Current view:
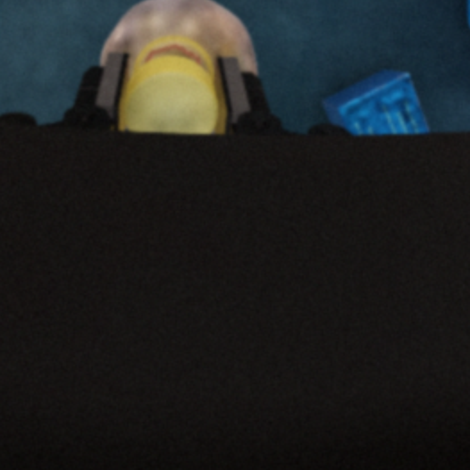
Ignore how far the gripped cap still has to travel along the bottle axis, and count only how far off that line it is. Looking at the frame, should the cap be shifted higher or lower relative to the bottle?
Higher
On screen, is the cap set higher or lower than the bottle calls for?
lower
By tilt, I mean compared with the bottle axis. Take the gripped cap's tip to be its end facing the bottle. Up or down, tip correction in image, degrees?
Down 21°
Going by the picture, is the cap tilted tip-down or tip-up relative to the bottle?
tip-up
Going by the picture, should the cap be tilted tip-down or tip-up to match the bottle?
tip-down
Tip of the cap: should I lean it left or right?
Right.
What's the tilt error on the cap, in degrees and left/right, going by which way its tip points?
5° left
